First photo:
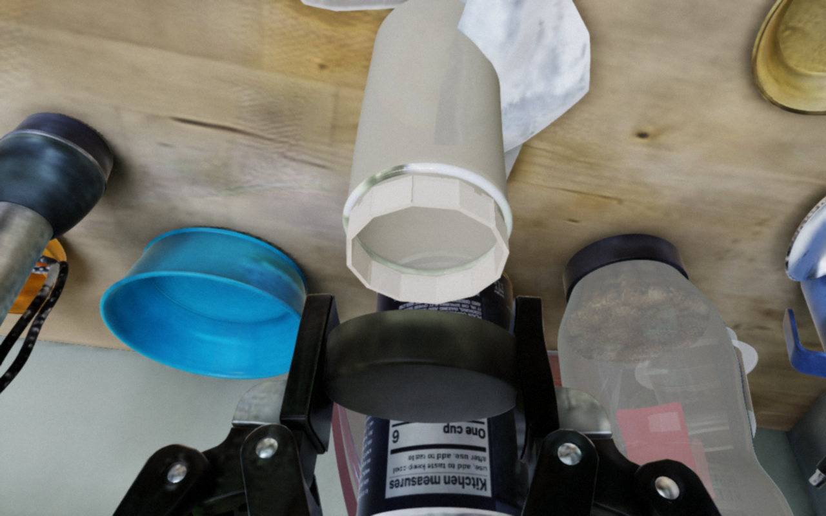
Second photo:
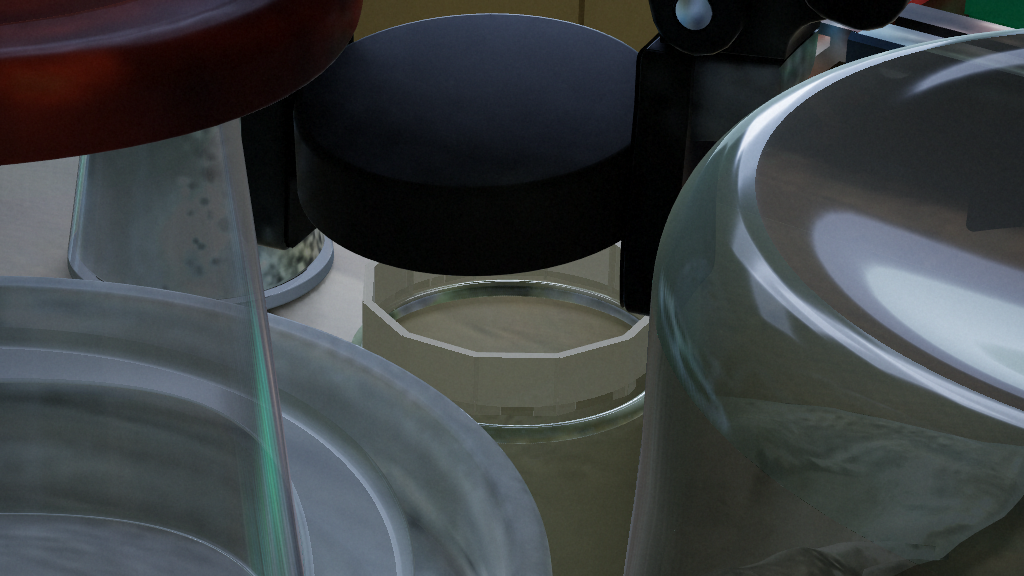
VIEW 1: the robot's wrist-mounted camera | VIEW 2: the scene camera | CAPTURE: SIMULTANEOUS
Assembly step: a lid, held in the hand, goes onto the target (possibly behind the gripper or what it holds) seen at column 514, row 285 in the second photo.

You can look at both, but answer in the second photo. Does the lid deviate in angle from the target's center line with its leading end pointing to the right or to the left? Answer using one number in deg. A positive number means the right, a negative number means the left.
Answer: 3
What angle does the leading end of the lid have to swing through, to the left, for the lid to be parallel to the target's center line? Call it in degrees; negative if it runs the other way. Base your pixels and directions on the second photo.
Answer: 3
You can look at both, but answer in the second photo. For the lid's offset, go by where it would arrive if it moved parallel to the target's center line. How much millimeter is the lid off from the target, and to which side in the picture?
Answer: 5 mm to the left
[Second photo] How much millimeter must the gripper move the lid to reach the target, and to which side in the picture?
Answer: 5 mm to the right
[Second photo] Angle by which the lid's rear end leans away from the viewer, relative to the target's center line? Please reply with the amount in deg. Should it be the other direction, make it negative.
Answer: -7
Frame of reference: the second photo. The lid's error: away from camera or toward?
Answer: Toward the camera.
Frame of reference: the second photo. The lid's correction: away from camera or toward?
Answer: Away from the camera.
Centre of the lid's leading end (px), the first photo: (422, 349)
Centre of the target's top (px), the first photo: (426, 259)
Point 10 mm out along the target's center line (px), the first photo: (425, 288)
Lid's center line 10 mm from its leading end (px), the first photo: (421, 385)
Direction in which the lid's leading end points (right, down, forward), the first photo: [0.03, -0.86, 0.52]
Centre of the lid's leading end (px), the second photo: (482, 179)
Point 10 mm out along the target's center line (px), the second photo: (516, 223)
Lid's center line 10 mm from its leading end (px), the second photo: (480, 115)
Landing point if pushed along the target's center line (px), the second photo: (479, 317)
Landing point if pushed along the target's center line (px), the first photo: (424, 283)
